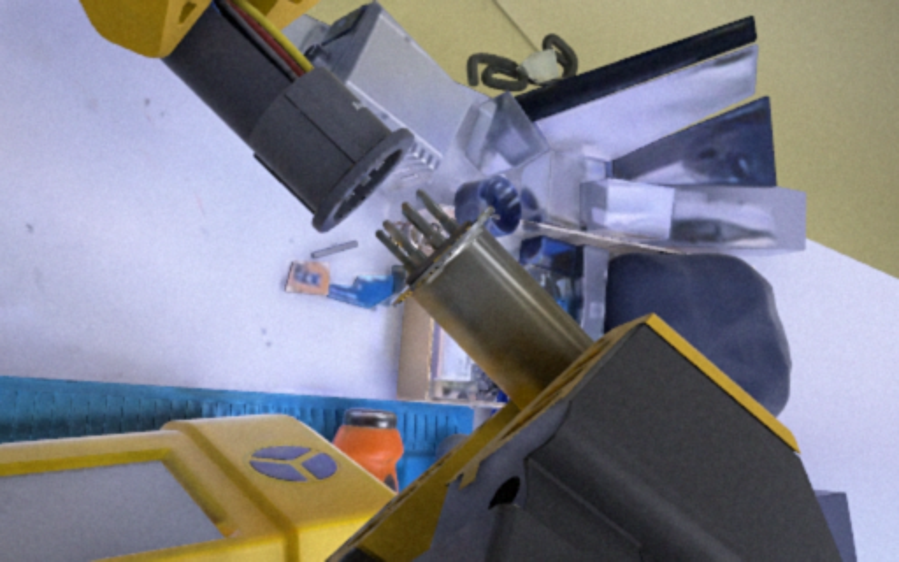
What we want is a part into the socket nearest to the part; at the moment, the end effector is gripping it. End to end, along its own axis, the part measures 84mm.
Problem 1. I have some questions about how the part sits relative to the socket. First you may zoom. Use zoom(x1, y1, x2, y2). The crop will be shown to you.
zoom(260, 60, 590, 390)
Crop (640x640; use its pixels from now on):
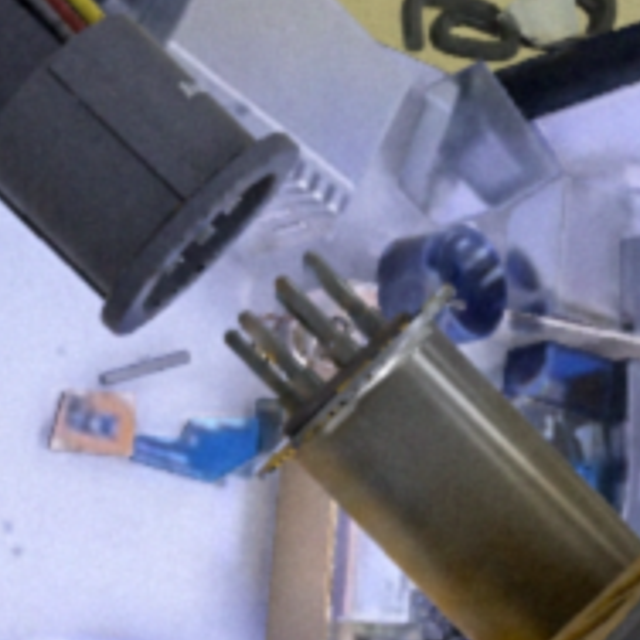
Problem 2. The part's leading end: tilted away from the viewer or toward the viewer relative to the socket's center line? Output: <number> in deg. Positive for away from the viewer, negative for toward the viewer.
-1
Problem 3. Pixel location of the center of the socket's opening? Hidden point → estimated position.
(209, 243)
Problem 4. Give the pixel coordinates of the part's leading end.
(267, 291)
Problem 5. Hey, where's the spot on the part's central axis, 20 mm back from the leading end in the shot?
(398, 427)
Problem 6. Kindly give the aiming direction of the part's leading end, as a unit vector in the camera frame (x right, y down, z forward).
[-0.70, -0.72, -0.04]
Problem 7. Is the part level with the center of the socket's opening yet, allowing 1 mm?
No
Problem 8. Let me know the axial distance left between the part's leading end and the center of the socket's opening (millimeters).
9.8
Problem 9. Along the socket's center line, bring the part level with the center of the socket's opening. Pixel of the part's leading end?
(201, 227)
